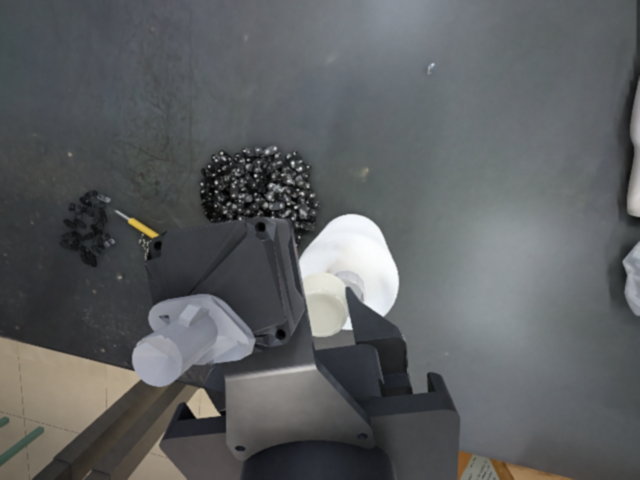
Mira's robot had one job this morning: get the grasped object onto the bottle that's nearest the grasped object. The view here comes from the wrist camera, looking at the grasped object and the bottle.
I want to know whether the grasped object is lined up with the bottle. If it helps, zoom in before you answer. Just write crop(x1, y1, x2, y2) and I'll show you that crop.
crop(270, 230, 410, 370)
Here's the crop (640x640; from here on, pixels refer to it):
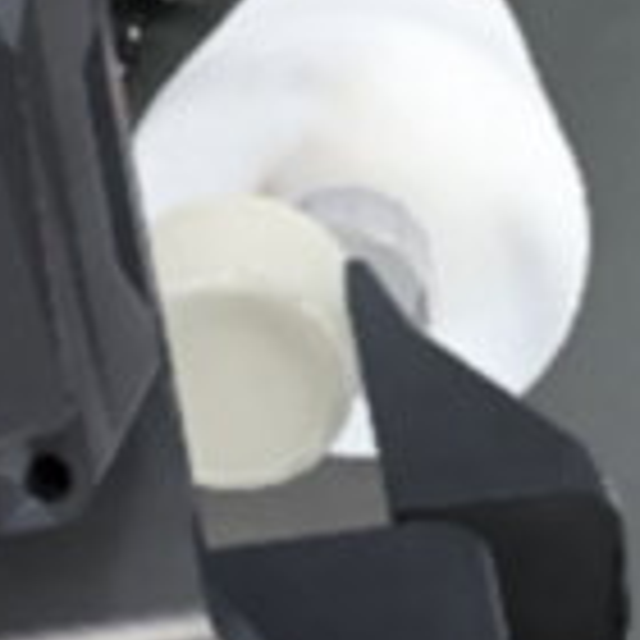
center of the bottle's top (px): (343, 311)
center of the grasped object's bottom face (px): (236, 302)
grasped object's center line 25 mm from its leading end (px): (228, 387)
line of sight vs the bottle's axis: 23.2°
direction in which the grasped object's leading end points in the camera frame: [0.05, -0.29, 0.95]
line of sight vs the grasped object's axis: 28.8°
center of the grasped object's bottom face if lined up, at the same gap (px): (340, 336)
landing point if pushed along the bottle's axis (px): (244, 279)
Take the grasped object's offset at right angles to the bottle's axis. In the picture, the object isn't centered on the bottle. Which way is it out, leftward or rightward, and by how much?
Leftward, 17.7 mm
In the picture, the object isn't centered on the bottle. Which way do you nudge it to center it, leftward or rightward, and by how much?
Rightward, 17.7 mm
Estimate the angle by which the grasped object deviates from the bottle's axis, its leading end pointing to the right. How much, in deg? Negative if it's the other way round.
-5.7
